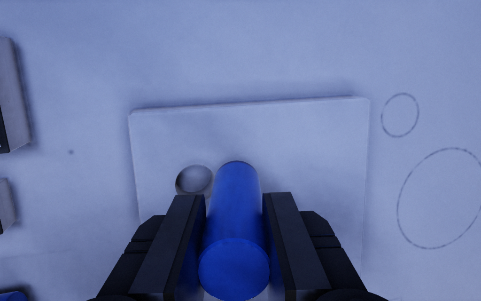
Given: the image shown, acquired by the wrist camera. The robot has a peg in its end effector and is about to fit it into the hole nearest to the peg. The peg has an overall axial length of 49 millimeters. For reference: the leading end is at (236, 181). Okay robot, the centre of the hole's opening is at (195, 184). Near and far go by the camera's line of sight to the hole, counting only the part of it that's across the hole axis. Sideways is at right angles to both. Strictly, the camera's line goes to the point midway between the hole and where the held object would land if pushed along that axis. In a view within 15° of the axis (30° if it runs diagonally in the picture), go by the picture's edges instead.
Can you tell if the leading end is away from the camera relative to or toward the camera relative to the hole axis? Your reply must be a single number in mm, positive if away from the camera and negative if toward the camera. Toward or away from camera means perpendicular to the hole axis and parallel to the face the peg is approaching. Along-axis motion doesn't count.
-1.2
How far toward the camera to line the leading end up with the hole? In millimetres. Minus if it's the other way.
-1.2
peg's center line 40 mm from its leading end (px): (235, 246)
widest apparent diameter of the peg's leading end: 45 px
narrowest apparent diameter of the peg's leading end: 41 px
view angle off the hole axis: 20°
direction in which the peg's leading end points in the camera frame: [0.00, -0.29, 0.96]
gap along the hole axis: 21.4 mm
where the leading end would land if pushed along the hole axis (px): (224, 165)
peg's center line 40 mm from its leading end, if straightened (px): (275, 233)
